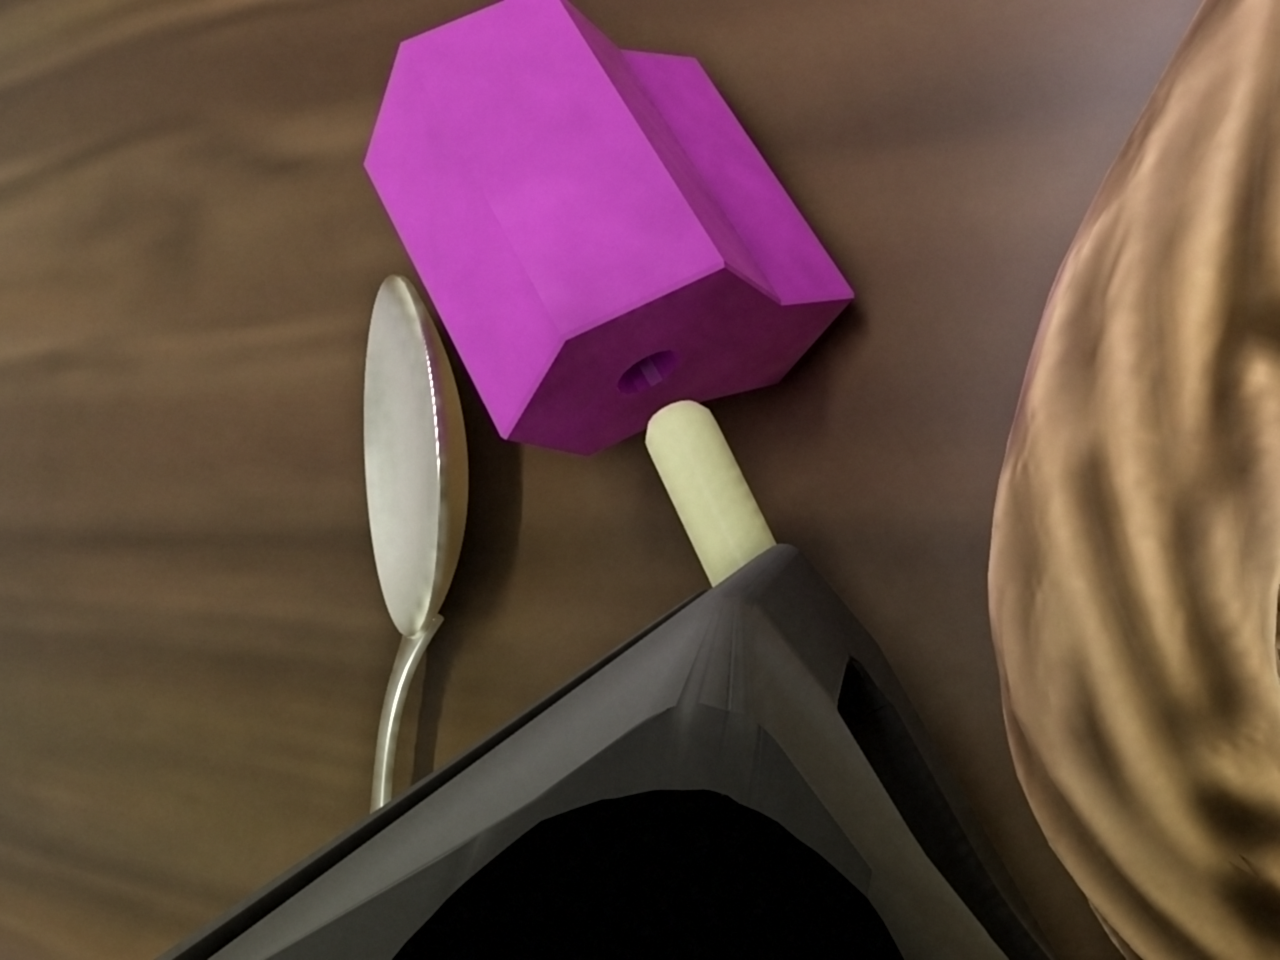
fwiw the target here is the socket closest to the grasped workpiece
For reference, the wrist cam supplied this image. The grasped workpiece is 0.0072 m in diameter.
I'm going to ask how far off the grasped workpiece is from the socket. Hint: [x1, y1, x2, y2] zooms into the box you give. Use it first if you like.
[450, 230, 870, 650]
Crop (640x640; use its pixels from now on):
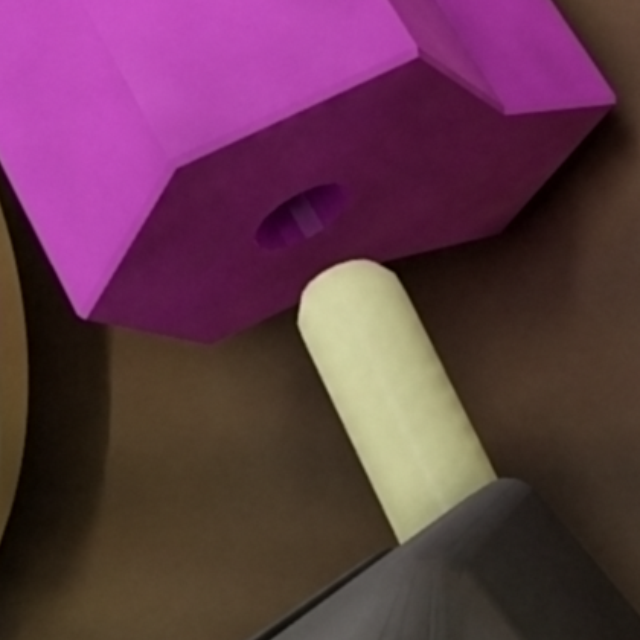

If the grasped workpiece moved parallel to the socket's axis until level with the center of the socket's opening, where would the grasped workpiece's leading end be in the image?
[274, 170]

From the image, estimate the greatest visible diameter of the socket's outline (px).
108 px

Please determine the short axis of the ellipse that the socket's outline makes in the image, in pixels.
43 px

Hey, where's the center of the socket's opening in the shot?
[302, 217]

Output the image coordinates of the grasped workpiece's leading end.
[337, 279]

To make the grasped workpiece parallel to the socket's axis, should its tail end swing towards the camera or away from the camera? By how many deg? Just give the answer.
Away, 6.1°

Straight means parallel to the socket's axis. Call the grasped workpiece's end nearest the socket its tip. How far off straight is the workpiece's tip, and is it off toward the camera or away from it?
6.1°, away from the camera

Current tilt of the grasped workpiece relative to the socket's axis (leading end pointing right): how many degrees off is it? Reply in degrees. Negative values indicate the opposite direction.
+3.7

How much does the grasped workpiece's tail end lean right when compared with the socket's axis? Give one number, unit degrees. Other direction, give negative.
-3.7

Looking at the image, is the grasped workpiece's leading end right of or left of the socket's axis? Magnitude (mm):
Left, 0.1 mm

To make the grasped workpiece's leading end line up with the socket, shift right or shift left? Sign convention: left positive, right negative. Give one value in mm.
-0.1

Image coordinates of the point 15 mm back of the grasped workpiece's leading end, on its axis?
[430, 472]

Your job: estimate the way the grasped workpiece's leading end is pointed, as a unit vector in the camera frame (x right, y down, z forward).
[-0.37, -0.83, 0.41]

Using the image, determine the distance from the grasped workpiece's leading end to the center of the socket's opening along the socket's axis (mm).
9.2 mm

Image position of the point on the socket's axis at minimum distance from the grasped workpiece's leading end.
[361, 318]

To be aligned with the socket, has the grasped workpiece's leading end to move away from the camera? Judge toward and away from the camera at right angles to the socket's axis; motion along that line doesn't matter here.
Yes

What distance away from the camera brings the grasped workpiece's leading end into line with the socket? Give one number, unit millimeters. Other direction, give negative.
+9.2
